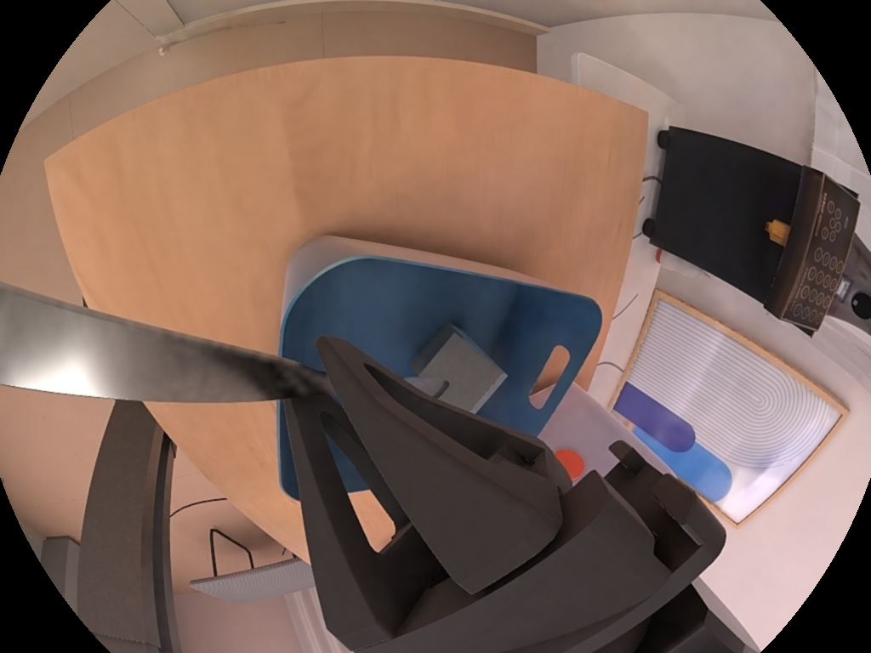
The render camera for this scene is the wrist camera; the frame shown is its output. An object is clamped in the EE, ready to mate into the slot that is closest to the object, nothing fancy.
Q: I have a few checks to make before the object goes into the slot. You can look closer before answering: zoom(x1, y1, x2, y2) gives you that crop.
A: zoom(400, 340, 500, 440)
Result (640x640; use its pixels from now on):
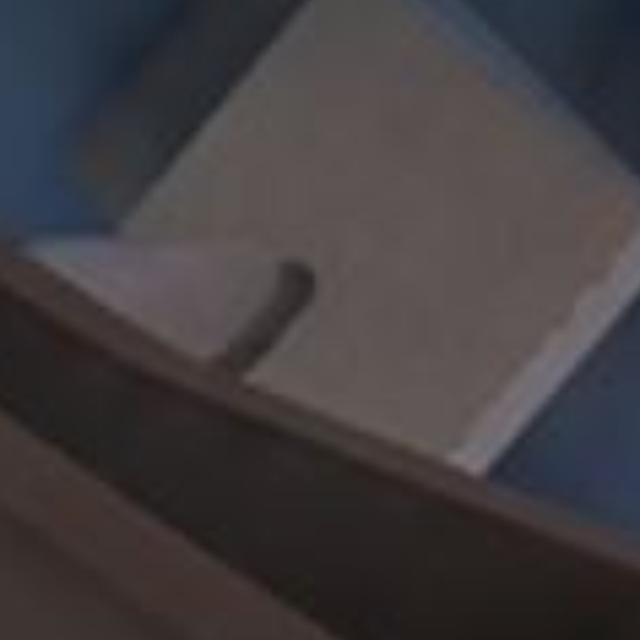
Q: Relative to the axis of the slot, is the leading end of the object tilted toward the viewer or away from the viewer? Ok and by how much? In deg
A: Toward, 1°
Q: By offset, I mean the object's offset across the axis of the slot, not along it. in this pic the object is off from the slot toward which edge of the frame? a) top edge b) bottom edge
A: a
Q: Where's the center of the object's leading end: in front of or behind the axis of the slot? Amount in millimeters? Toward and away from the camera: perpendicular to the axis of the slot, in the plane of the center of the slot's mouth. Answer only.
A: In front, 8.2 mm
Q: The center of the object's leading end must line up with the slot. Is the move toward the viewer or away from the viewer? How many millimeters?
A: Away, 8.2 mm
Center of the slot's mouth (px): (261, 319)
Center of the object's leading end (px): (242, 307)
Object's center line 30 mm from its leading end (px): (130, 305)
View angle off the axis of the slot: 17°
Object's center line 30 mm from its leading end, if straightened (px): (136, 301)
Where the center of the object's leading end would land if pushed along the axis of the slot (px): (331, 311)
